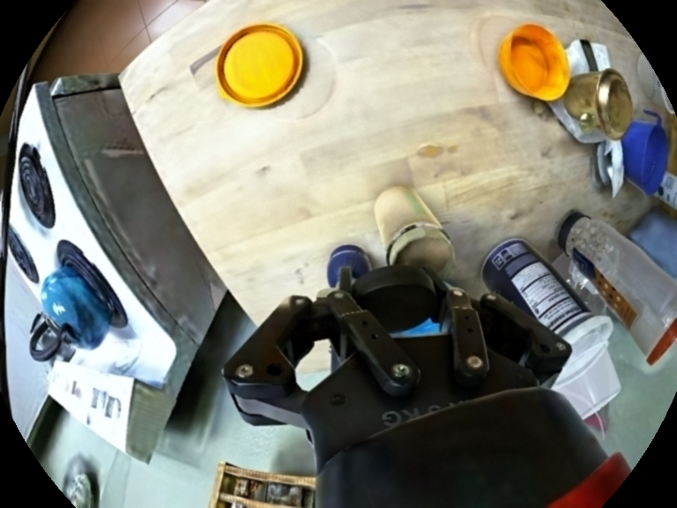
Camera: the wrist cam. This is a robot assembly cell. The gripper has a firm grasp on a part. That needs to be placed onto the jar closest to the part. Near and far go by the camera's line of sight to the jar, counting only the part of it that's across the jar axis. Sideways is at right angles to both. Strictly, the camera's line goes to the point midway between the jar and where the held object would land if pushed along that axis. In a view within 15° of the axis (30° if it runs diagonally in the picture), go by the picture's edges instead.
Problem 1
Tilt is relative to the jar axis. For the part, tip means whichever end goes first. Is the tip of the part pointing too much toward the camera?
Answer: Yes
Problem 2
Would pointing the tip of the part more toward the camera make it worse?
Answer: Yes
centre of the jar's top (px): [424, 264]
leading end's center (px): [391, 294]
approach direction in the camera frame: [0.03, -0.54, 0.84]
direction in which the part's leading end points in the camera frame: [0.02, -0.68, 0.73]
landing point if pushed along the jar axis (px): [387, 272]
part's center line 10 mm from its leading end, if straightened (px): [393, 306]
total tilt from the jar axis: 9.8°
